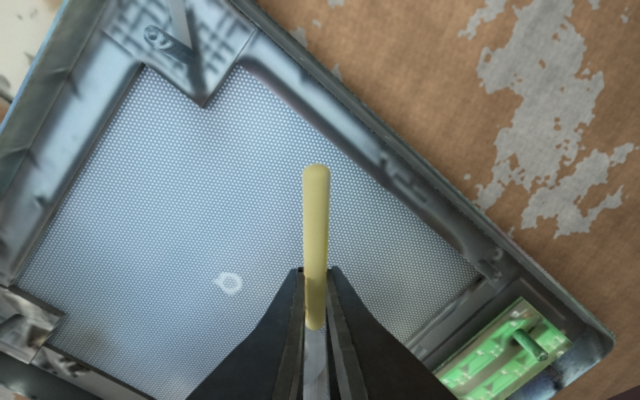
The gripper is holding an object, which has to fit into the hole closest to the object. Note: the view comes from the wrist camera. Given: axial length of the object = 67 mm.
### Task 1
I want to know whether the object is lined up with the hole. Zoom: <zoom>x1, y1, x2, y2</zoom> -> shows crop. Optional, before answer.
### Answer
<zoom>250, 250, 400, 400</zoom>
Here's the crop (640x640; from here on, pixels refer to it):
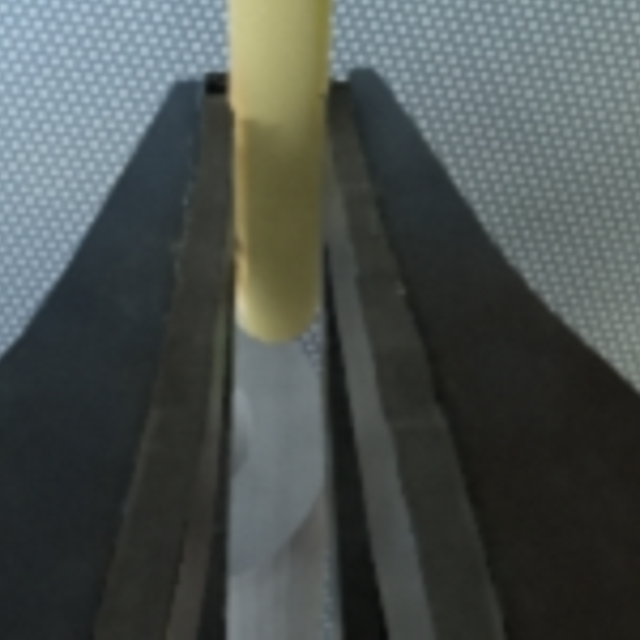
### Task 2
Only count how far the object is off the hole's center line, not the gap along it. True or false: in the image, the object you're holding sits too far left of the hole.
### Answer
False
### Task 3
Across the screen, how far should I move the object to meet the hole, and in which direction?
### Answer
8.4 mm to the left
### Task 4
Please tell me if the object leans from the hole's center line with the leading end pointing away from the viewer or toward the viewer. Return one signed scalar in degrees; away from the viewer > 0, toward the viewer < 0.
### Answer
-1
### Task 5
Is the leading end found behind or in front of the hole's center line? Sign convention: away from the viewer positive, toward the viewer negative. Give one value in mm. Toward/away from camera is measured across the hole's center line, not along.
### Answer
-1.2
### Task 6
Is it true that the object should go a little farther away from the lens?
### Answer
Yes
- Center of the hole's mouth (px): (191, 429)
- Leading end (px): (275, 316)
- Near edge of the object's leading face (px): (277, 353)
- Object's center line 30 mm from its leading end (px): (278, 76)
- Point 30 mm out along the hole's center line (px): (182, 234)
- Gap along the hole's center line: 19.5 mm
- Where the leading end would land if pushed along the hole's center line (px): (273, 437)
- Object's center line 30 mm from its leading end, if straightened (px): (279, 80)
